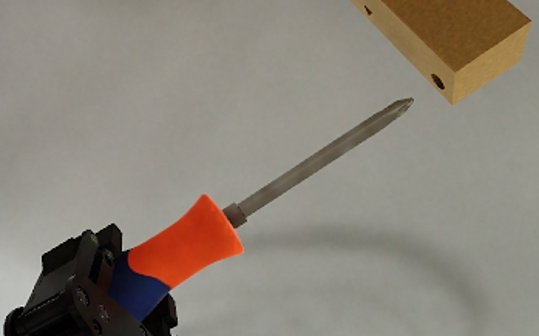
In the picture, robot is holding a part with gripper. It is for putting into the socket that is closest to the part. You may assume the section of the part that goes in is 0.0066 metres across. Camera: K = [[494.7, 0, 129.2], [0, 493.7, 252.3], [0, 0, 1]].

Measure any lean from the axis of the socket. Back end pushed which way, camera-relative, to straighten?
Away from the camera.
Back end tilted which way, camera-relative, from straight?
Toward the camera.
